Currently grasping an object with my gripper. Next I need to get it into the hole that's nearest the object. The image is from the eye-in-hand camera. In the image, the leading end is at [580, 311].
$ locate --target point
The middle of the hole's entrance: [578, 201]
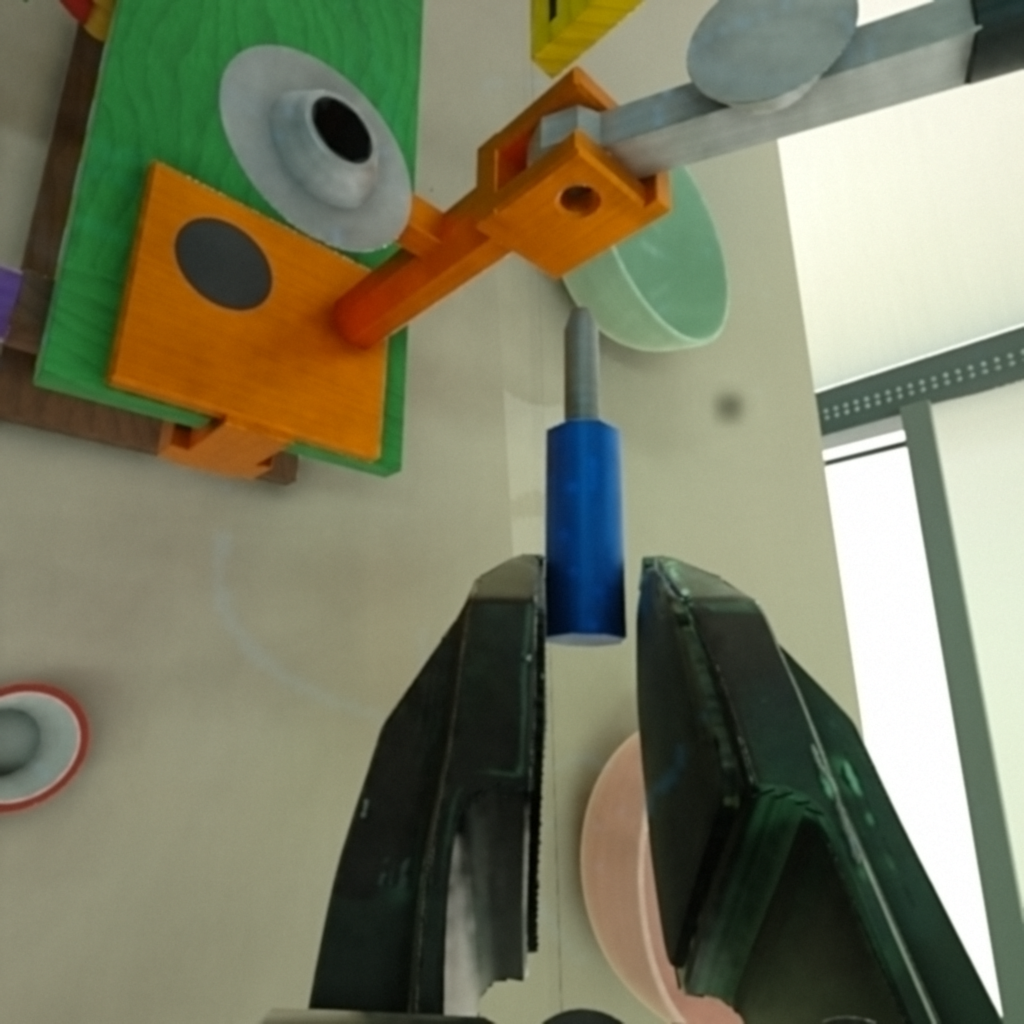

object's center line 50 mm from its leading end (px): [583, 586]
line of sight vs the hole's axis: 50 deg
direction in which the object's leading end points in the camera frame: [0.02, -0.94, 0.33]
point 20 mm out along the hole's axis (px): [579, 300]
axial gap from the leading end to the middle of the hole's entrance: 19 mm
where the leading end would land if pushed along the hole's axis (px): [579, 222]

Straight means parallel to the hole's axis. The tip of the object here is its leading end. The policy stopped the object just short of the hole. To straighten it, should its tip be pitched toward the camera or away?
Its tip should be pitched toward the camera.

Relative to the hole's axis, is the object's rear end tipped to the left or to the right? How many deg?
0 deg

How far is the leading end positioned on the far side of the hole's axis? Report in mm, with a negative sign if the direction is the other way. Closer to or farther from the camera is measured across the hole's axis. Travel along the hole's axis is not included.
5

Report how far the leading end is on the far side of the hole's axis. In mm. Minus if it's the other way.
5
